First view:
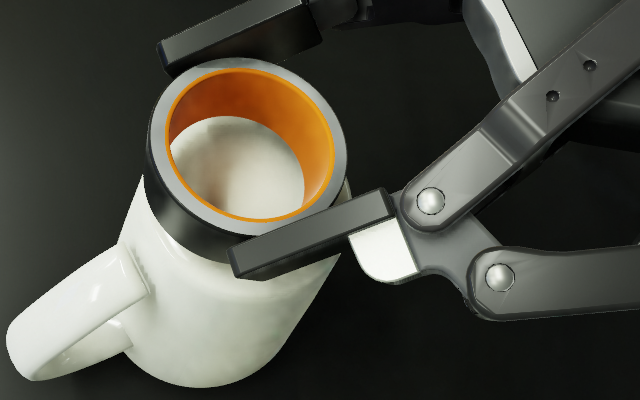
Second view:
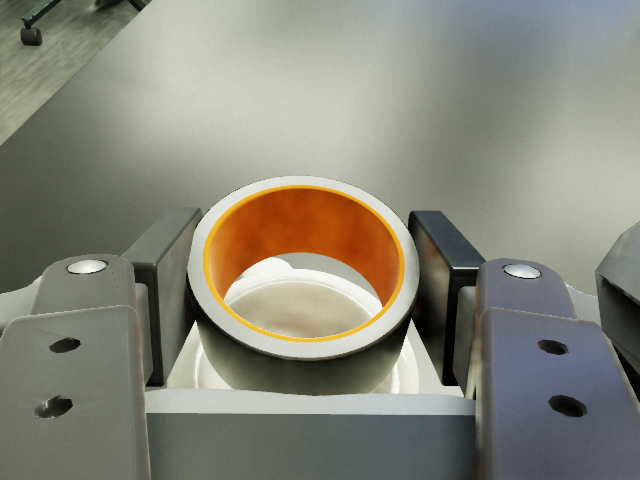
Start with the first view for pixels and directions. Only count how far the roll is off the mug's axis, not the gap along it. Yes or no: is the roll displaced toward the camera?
Yes
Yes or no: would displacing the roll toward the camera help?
No
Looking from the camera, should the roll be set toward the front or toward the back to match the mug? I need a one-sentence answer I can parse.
It should be set toward the back.
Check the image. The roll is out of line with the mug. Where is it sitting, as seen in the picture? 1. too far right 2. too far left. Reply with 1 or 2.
2
